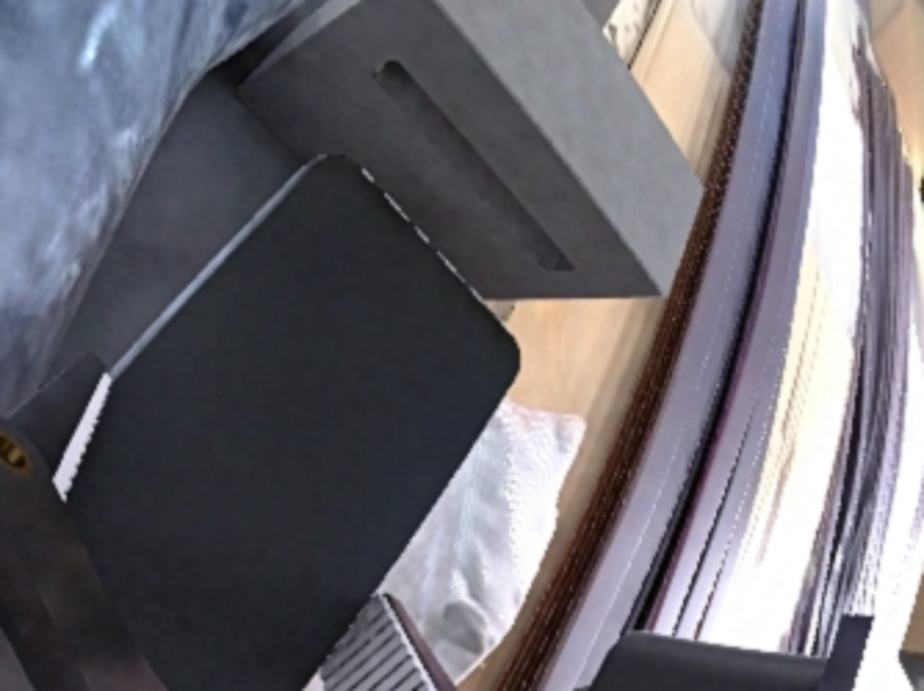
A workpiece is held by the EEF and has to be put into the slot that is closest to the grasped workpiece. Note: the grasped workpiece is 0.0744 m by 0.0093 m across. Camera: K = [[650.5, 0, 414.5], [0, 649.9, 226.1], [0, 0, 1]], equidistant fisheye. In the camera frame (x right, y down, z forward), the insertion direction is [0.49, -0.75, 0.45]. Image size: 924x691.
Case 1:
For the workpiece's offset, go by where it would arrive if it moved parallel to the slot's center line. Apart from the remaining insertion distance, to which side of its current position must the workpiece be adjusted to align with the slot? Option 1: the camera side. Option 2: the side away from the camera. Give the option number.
1
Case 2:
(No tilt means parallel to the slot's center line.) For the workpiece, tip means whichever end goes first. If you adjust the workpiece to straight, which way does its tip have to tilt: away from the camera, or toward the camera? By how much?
Toward the camera, 4 degrees
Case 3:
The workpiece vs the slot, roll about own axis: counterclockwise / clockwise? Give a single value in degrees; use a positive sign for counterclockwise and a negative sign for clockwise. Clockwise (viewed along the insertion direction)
7
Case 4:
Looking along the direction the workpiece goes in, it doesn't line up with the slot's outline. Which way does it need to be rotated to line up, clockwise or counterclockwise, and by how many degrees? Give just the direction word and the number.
clockwise 7
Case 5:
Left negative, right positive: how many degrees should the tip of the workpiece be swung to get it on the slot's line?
-5°
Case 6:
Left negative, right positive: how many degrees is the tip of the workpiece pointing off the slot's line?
5°
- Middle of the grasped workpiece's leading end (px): [432, 256]
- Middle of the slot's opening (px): [480, 176]
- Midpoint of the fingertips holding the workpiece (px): [217, 516]
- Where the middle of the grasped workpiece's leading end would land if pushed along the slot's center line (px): [476, 185]
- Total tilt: 6 degrees
